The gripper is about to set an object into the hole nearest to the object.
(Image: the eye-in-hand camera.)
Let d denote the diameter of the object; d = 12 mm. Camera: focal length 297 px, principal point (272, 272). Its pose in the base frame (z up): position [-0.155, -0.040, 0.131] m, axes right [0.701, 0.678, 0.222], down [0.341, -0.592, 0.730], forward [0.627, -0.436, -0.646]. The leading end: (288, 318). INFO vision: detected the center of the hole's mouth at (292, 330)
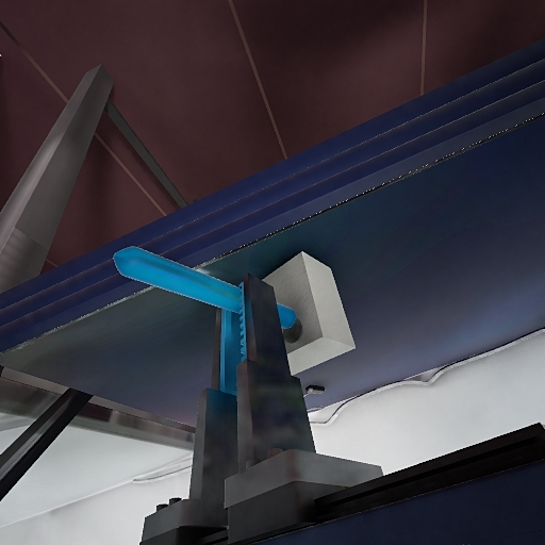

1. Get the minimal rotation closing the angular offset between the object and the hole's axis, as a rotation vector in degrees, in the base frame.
[0, 0, 0]
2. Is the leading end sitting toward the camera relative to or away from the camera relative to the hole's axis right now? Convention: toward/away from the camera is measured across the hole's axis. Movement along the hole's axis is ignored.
away
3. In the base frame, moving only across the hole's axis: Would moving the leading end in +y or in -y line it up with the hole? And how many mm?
-y, 1.0 mm
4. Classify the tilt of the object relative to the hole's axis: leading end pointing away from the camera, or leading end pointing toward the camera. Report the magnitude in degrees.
away, 0.2°
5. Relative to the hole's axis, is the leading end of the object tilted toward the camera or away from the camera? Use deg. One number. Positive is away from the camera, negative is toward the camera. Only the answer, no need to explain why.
0.2
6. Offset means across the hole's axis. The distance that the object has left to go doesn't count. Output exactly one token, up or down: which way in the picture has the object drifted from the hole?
up
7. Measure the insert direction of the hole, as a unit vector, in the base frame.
[1.00, 0.00, 0.00]
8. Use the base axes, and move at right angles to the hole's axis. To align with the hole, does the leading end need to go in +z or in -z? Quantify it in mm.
+z, 6.9 mm
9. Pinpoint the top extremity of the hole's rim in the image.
(296, 318)
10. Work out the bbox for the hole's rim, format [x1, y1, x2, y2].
[282, 317, 302, 343]
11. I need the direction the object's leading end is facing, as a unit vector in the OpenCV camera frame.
[0.70, 0.34, 0.63]
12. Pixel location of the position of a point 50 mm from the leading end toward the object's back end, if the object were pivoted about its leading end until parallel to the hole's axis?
(216, 292)
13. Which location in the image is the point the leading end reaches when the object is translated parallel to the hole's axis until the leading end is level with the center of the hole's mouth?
(290, 319)
